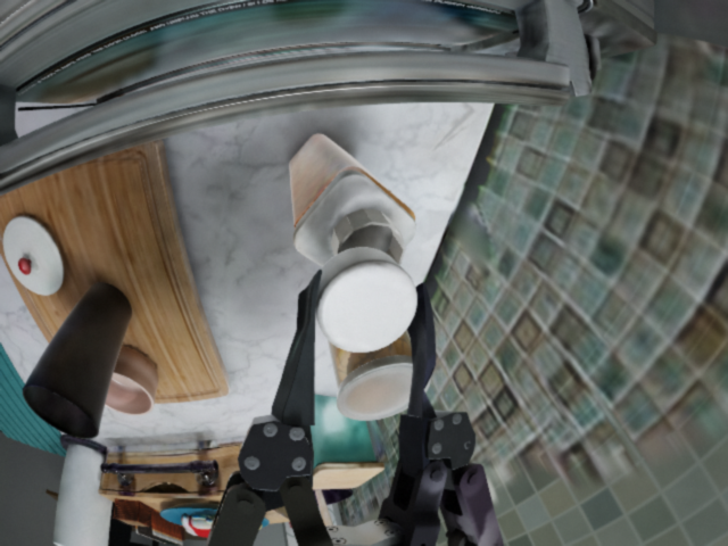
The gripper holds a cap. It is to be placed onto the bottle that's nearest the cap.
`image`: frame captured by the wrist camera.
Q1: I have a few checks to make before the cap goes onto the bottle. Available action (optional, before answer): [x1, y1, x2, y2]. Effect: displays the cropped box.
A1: [230, 160, 430, 360]
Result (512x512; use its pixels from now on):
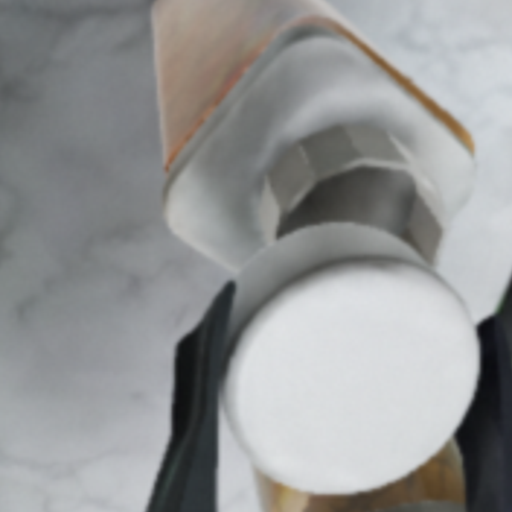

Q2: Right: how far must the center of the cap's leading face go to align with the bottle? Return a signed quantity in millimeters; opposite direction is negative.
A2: 12.9

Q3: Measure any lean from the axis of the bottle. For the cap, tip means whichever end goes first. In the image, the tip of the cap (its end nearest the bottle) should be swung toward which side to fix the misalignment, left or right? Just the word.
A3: right

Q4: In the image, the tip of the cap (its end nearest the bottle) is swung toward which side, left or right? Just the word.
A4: left

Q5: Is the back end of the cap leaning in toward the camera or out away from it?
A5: toward

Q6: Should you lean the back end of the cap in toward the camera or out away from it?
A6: away

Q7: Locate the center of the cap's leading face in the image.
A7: x=328, y=336

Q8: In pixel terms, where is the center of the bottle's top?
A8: x=362, y=243

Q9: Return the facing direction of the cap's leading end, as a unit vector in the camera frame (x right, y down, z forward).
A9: [-0.26, -0.37, 0.89]

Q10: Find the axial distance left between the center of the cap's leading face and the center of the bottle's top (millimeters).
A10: 23.1

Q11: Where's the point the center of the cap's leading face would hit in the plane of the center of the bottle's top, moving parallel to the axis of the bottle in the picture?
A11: x=302, y=266

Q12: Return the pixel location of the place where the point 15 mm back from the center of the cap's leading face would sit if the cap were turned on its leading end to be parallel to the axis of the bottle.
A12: x=349, y=391
